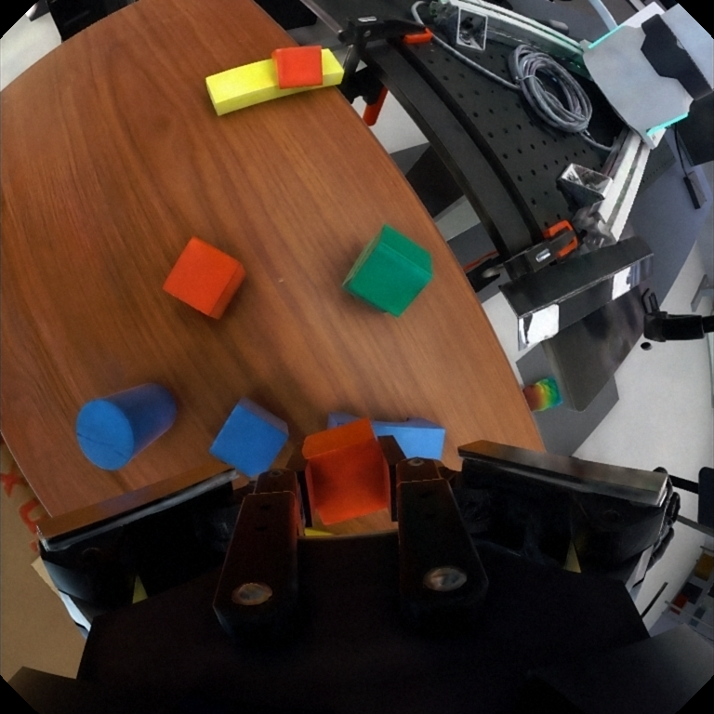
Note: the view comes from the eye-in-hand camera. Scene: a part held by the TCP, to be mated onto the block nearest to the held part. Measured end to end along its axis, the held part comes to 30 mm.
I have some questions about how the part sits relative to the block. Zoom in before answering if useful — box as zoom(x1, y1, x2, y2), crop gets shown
zoom(150, 180, 530, 560)
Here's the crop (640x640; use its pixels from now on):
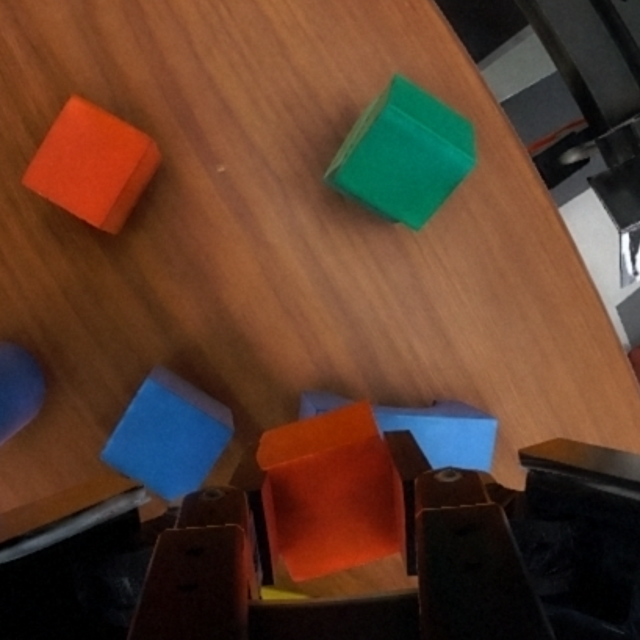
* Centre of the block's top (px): (407, 460)
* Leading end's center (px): (331, 464)
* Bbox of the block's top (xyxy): [305, 408, 500, 502]
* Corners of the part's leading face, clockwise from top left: (261, 431), (367, 398), (399, 494), (297, 525)
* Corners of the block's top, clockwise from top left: (316, 408), (500, 418), (485, 502), (305, 502)
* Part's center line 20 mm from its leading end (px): (333, 493)
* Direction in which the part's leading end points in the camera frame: [-0.04, -0.05, 1.00]
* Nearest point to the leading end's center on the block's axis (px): (426, 477)
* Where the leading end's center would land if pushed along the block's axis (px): (320, 447)
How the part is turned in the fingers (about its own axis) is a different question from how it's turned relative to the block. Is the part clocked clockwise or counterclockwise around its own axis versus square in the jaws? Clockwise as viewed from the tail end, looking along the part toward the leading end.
Counterclockwise
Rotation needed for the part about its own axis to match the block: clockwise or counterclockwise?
Clockwise
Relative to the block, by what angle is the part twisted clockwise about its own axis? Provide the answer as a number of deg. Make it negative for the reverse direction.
-25
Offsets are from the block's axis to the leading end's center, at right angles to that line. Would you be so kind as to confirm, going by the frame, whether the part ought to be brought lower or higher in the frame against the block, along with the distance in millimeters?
Lower, 6.5 mm
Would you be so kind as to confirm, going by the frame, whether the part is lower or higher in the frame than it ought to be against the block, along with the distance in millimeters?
Higher, 6.5 mm
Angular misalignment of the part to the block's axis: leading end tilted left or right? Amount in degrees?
11° right
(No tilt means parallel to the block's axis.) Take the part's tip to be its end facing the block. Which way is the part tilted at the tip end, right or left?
Right
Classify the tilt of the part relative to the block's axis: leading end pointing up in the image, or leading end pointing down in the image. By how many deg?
1° up
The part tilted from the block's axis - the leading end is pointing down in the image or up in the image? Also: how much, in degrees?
1° up
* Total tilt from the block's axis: 11°
